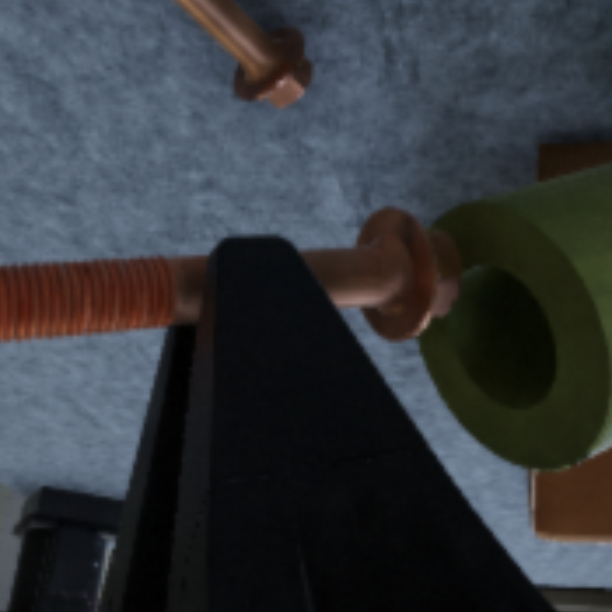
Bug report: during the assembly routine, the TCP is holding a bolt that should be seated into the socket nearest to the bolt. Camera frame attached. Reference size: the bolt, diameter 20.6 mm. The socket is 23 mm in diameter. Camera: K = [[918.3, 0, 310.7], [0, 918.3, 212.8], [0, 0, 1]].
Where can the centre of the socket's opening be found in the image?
[499, 337]
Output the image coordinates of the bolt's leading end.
[436, 270]
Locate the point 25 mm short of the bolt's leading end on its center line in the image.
[300, 281]
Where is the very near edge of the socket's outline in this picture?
[549, 323]
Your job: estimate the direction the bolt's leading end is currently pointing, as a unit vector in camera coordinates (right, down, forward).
[0.86, -0.03, 0.52]
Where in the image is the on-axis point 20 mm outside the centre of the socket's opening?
[398, 376]
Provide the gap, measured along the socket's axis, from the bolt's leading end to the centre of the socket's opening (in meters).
0.0041
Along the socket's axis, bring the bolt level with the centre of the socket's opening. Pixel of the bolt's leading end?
[455, 264]
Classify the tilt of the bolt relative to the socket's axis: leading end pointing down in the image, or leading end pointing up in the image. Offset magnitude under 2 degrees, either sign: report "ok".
down
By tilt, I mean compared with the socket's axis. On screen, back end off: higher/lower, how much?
Higher, 10°
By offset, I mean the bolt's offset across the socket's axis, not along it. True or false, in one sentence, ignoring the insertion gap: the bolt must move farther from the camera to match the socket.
False, it must not move farther from the camera.
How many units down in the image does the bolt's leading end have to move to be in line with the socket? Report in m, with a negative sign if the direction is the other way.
0.0130
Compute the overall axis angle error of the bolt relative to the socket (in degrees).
11
